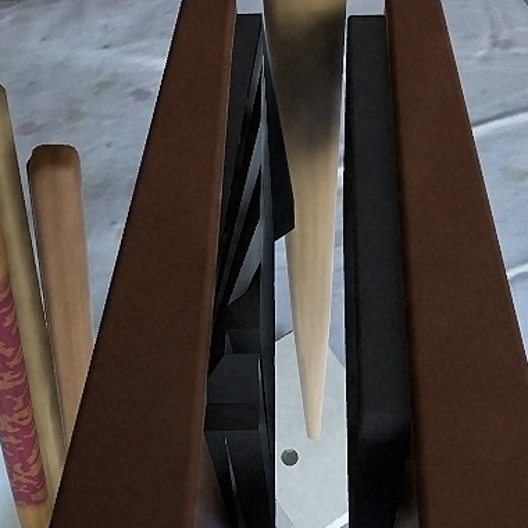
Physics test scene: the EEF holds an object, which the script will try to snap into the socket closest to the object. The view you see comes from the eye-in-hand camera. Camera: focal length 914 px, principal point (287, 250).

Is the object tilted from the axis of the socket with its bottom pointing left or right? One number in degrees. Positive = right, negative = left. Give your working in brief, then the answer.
Bottom at (313, 434)
50 mm back along its center line: (312, 405)
If it were straight, that would be at (330, 387)
The difference has a component of 17.7 px left
At about 3.57 px/mm, that's 17.7 / 3.57 = 5.0 mm
Its tail end leans asin(5.0 / 50) = 6° that way, so its bottom points right
Final answer: 6
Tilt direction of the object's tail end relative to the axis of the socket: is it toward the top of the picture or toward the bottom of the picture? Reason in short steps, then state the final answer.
Bottom at (313, 434)
50 mm back along its center line: (312, 405)
If it were straight, that would be at (330, 387)
The difference has a component of 18.4 px toward the bottom of the picture
At about 3.46 px/mm, that's 18.4 / 3.46 = 5.3 mm
Its tail end leans asin(5.3 / 50) = 6° that way, so its bottom points toward the top of the picture
Final answer: down
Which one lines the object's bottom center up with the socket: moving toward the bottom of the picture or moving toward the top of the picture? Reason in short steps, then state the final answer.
Bottom at (313, 434), socket at (289, 457)
Gap along the axis ≈ 18.0 mm
Pushed straight in, it lands at (308, 447)
Its miss has a component of 10.1 px toward the top of the picture
Scale that way ≈ 2.88 px/mm
Offset = 10.1 / 2.88 = 3.5 mm
Final answer: down
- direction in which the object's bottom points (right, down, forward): [0.03, 0.35, 0.94]
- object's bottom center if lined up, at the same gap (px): (293, 444)
